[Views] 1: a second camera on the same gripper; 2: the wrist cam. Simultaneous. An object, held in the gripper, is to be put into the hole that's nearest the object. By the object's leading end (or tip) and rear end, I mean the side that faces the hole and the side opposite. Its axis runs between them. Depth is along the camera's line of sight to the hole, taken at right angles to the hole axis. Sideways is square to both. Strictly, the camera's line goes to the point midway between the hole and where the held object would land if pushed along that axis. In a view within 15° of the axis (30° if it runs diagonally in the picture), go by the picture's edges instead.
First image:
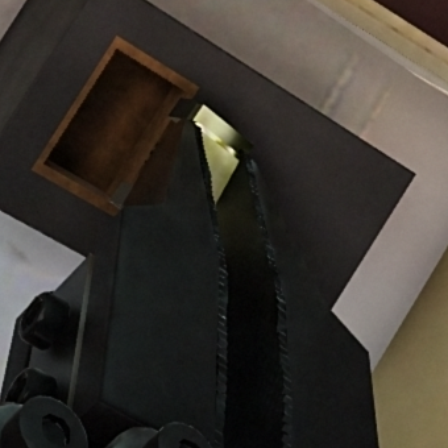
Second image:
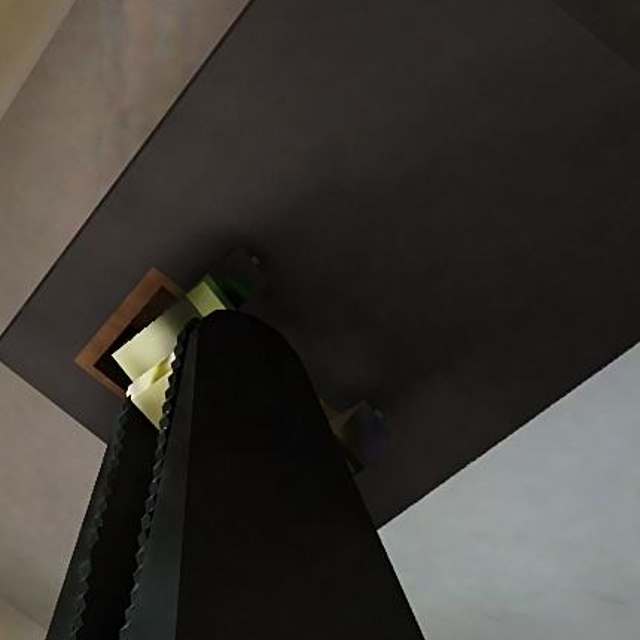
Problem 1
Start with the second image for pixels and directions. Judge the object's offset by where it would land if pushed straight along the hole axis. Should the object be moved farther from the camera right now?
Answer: Yes
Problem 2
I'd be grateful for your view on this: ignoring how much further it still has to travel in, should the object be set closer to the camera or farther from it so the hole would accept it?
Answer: farther
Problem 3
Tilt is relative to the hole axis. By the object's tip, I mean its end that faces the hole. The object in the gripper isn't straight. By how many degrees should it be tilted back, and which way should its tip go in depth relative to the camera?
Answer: 3°, tip toward the camera
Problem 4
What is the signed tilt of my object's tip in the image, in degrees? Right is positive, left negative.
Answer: 11°
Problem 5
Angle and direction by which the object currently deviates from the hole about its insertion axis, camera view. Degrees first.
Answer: 7° clockwise
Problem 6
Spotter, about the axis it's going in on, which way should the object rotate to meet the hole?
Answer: Counterclockwise
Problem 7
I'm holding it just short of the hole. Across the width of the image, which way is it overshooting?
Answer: To the right.
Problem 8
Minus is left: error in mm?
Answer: 2.9 mm
